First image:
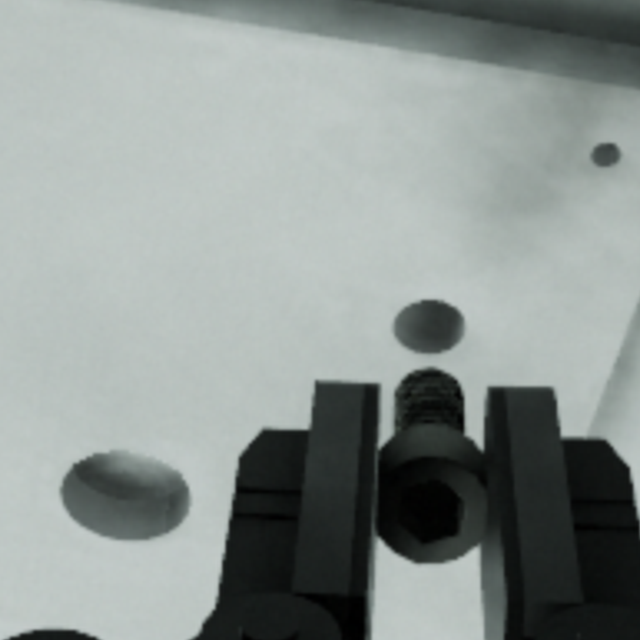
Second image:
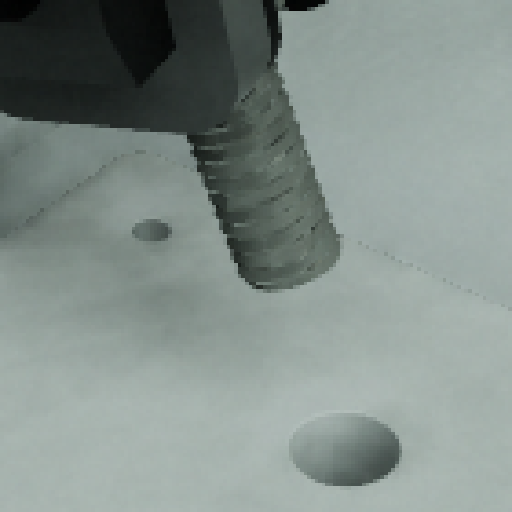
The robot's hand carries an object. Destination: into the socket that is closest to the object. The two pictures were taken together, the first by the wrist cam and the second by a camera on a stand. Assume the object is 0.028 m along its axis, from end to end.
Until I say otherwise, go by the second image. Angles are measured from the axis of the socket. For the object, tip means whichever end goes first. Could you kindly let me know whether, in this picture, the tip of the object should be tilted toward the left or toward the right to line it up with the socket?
The tip should be tilted toward the left.
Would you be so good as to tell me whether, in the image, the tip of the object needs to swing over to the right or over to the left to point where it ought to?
It needs to swing 19° over to the left.
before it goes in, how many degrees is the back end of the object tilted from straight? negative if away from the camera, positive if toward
-8°
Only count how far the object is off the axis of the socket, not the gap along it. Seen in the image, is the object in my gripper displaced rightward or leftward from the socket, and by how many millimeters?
Leftward, 5 mm
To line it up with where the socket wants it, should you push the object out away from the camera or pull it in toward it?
Pull in
